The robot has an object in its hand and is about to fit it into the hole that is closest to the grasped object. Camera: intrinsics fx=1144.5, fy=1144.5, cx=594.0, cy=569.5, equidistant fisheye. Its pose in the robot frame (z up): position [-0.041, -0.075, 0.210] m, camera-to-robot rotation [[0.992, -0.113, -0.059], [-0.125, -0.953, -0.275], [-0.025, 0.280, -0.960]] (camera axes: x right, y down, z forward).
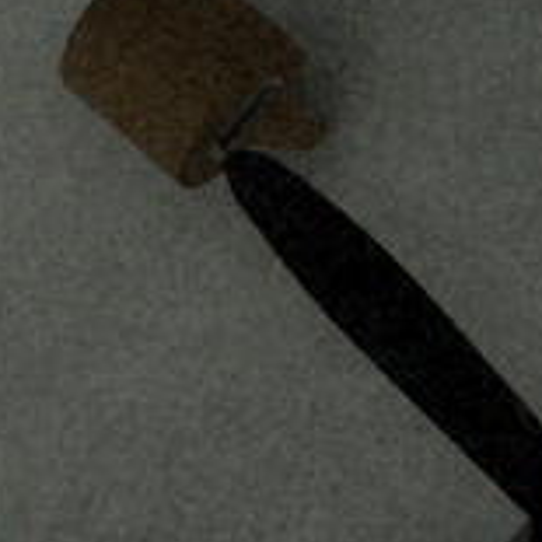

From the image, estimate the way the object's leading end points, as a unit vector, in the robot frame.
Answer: [-0.60, 0.80, 0.00]

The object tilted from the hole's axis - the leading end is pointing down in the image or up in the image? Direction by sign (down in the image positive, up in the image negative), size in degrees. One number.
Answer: -4.0

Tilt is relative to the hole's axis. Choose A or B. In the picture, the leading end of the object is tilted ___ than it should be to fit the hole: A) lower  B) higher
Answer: B

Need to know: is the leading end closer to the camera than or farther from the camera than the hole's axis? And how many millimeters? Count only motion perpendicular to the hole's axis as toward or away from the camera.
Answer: Closer, 4 mm

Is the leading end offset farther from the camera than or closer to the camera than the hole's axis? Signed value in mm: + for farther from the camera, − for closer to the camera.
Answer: -4

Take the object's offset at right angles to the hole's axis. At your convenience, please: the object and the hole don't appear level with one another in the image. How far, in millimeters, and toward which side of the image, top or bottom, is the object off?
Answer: Toward the bottom, 6 mm

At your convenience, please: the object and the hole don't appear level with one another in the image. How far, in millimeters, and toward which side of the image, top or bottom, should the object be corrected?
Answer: Toward the top, 6 mm

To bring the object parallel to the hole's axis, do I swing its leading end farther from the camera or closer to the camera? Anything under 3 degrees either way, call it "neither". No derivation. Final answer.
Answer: neither

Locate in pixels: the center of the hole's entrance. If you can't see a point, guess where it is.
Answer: (244, 118)

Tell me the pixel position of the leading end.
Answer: (229, 155)

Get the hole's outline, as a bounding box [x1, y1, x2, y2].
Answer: [215, 85, 276, 151]

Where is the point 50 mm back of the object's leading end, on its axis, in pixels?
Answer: (470, 398)

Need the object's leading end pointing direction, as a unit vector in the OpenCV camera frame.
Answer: [-0.69, -0.70, -0.19]

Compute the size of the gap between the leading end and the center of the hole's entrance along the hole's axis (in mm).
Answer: 4 mm

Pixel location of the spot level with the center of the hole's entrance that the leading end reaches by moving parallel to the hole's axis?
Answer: (212, 140)

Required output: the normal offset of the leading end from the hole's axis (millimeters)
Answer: 7 mm
